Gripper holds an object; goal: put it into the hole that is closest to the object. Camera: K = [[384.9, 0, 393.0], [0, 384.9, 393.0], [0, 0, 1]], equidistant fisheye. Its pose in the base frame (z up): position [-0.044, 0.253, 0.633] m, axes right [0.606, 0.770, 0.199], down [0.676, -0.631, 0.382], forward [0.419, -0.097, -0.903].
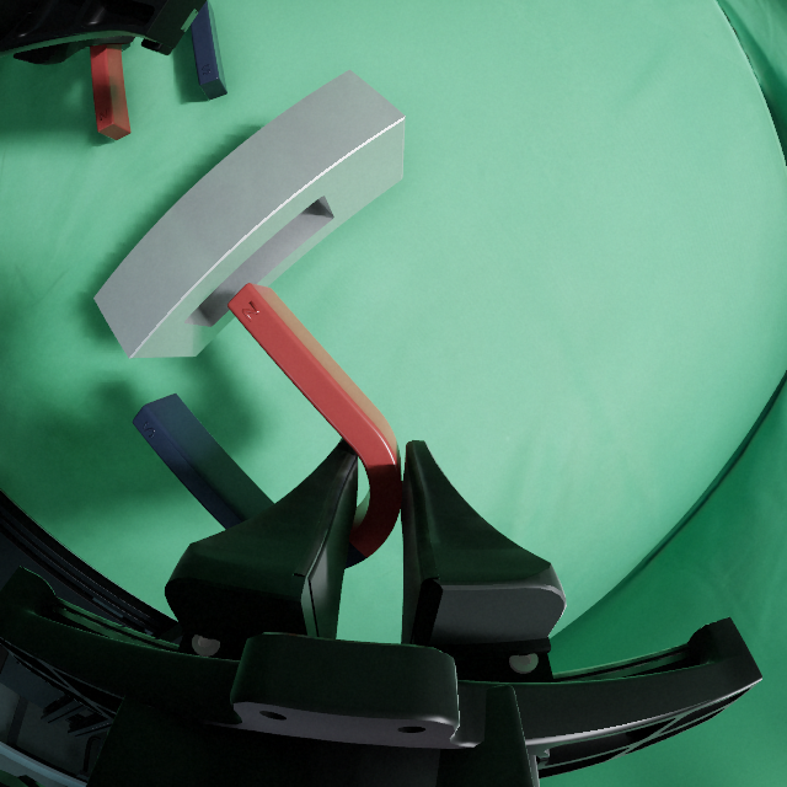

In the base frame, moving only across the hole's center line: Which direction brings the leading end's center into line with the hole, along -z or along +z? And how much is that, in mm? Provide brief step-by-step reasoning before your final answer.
Move right ≈ 33.2 mm, along [0.10, 0.96, -0.27]
Move to the far side ≈ 4.7 mm, along [0.34, -0.29, -0.90]
z: 33.2 × -0.27 + 4.7 × -0.9 = -13.2 mm
Final answer: -z, 13.2 mm

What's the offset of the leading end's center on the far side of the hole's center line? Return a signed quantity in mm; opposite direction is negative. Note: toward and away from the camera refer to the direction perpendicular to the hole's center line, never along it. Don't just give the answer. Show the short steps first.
Leading end at (195, 353), hole at (260, 265)
Gap along the axis ≈ 11.7 mm
Pushed straight in, it lands at (176, 325)
Its miss has a component of 5.8 px to the near side
Scale that way ≈ 1.23 px/mm
Offset = 5.8 / 1.23 = 4.7 mm
Final answer: -4.7

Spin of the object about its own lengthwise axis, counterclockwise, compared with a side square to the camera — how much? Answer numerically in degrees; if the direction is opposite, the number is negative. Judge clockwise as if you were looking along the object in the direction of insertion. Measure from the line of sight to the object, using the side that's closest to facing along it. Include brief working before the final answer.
Across its leading end, its midline runs from (146, 413) to (260, 284)
Square to the camera, that would run from (128, 417) to (267, 294)
So it's rolled about 26° counterclockwise
Final answer: 26

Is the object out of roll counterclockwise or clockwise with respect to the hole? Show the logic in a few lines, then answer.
Across its leading end, its midline runs from (146, 413) to (260, 284)
Matched to the hole, that would run from (143, 414) to (262, 285)
So it's rolled about 3° counterclockwise
Final answer: counterclockwise

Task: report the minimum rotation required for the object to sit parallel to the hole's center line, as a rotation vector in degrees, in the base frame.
[0, -4, -1]

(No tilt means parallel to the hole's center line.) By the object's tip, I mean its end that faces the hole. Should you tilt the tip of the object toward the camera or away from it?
away

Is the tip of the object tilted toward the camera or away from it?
toward

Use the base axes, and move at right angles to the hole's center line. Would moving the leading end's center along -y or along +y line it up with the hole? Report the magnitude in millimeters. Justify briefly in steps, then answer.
Move right ≈ 33.2 mm, along [0.10, 0.96, -0.27]
Move to the far side ≈ 4.7 mm, along [0.34, -0.29, -0.90]
y: 33.2 × 0.96 + 4.7 × -0.29 = 30.5 mm
Final answer: +y, 30.5 mm

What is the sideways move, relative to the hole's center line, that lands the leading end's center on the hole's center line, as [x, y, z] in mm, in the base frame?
[5.0, 30.4, -13.1]

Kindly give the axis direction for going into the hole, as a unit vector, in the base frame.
[-0.93, 0.00, -0.35]

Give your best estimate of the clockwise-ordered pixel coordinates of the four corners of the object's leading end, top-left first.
(247, 281), (271, 287), (162, 406), (128, 420)

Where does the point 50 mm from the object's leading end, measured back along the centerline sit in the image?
(303, 475)

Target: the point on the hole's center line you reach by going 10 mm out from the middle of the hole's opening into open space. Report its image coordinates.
(277, 286)

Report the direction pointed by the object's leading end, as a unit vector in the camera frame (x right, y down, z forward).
[-0.66, -0.74, -0.14]

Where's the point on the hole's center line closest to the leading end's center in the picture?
(280, 290)
